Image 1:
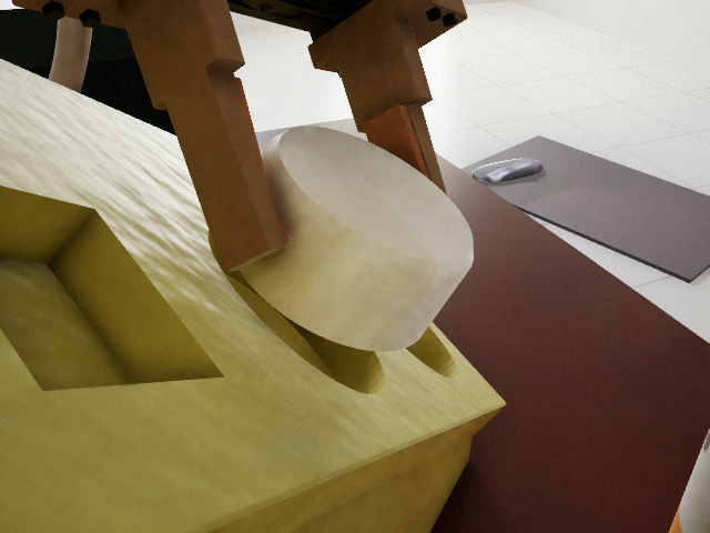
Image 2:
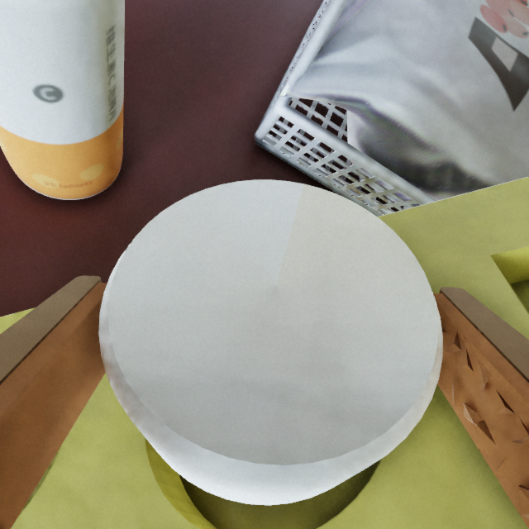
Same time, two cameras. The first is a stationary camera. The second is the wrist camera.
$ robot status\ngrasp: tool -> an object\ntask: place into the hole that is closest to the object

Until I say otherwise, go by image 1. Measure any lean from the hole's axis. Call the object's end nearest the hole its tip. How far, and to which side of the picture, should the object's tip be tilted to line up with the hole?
11° to the left
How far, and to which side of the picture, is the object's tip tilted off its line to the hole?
11° to the right
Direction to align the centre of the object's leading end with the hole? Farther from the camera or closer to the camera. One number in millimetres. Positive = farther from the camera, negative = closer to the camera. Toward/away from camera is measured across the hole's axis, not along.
5.1
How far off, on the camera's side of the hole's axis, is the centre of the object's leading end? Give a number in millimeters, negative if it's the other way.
5.1
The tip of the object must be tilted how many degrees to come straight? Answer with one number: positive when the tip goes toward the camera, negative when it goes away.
+18°
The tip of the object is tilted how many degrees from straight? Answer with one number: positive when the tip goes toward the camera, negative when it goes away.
-18°
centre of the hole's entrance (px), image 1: [300, 304]
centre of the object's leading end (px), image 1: [330, 270]
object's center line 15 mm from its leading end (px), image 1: [360, 219]
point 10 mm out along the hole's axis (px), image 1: [328, 275]
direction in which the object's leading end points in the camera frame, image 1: [-0.46, 0.75, 0.48]
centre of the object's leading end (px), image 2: [265, 351]
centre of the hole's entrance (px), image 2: [260, 385]
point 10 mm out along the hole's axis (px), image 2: [245, 366]
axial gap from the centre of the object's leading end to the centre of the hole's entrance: 12.3 mm
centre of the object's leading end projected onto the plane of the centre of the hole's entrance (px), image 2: [281, 375]
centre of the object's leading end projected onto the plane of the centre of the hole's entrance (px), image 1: [294, 307]
